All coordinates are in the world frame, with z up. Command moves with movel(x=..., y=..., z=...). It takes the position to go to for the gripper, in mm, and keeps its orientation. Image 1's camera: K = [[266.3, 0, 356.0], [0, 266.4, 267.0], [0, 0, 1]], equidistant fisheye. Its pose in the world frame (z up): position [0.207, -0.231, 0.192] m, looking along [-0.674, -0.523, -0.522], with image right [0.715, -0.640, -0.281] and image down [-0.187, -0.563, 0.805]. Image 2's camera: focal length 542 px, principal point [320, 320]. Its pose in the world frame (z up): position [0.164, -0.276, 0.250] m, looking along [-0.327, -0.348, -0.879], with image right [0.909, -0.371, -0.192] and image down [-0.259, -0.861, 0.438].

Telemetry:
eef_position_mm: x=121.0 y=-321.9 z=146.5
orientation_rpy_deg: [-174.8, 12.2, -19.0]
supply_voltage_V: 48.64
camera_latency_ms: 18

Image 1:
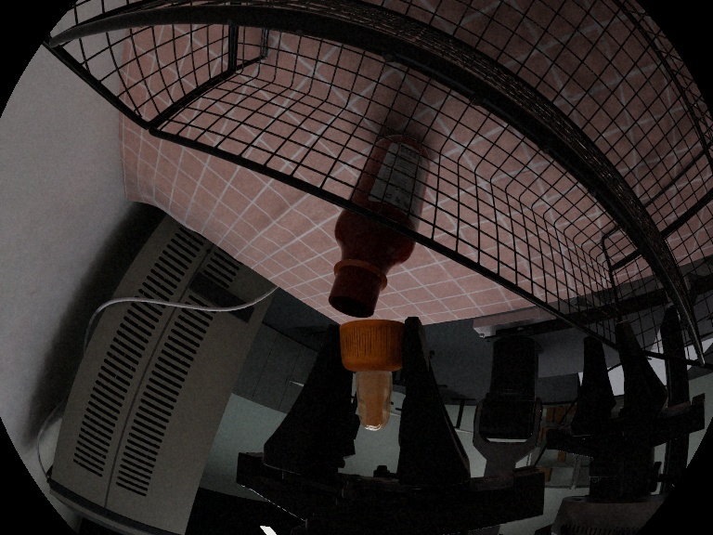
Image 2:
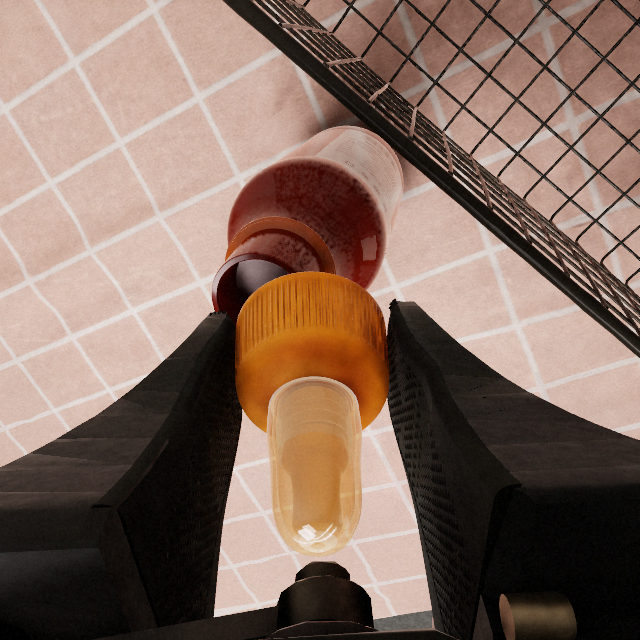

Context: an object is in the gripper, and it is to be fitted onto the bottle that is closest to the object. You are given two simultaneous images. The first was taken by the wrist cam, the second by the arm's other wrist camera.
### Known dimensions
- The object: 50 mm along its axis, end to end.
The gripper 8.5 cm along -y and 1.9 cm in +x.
movel(x=140.0, y=-406.9, z=146.5)
